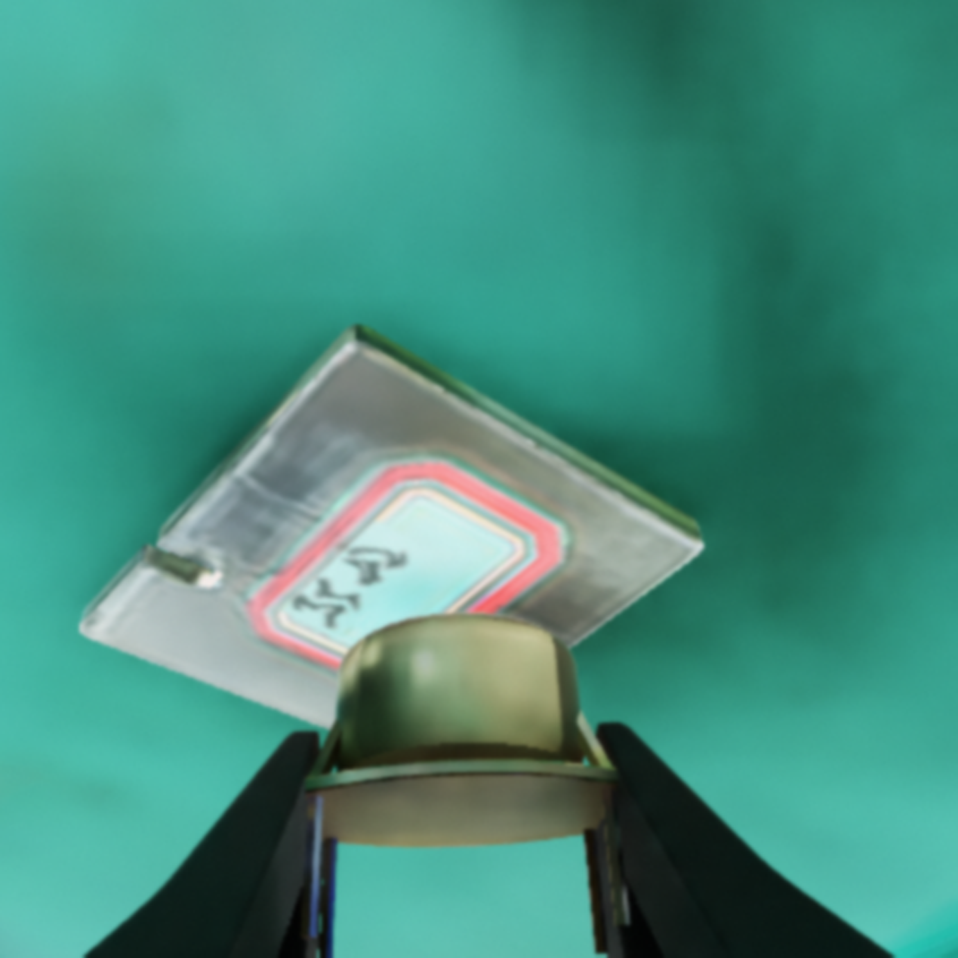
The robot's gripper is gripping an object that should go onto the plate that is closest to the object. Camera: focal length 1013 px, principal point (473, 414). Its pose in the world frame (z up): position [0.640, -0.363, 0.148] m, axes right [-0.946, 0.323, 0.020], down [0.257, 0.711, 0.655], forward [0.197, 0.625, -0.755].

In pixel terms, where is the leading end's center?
(456, 652)
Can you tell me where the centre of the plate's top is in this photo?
(380, 593)
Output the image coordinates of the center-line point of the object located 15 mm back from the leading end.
(460, 789)
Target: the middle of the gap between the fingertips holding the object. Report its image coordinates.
(458, 769)
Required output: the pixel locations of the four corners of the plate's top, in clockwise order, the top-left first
(333, 326), (713, 545), (412, 766), (73, 638)
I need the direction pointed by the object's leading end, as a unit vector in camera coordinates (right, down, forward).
[-0.04, -0.81, 0.59]
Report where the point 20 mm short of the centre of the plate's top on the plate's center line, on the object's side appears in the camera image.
(371, 744)
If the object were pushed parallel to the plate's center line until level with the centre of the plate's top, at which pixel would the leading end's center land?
(455, 589)
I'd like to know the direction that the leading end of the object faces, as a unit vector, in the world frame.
[-0.06, -0.22, -0.97]
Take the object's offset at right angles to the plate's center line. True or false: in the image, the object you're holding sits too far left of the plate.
False
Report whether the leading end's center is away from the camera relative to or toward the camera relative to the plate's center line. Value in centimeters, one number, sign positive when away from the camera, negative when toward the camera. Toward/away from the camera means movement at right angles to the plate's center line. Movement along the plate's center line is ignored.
-0.08
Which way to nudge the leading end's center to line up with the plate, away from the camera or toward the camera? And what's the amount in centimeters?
0.08 cm away
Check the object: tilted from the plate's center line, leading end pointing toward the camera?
Yes
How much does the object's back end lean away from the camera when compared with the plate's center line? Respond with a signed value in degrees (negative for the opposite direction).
13
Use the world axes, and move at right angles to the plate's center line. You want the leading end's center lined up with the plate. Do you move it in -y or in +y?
-y
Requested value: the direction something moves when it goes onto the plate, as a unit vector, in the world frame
[0.00, 0.00, -1.00]
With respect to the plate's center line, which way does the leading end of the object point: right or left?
Left
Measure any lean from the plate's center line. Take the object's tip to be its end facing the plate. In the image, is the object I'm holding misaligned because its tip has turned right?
No
